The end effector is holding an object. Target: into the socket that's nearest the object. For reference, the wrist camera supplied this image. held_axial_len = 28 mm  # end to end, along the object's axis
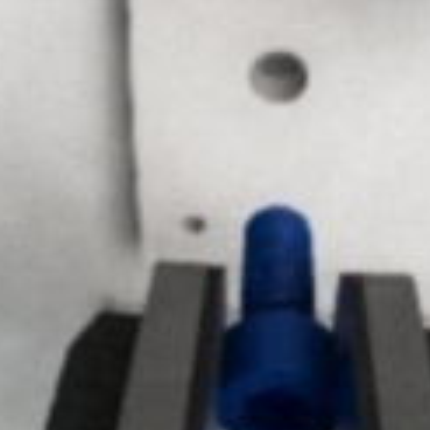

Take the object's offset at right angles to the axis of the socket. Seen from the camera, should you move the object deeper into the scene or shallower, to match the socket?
Shallower
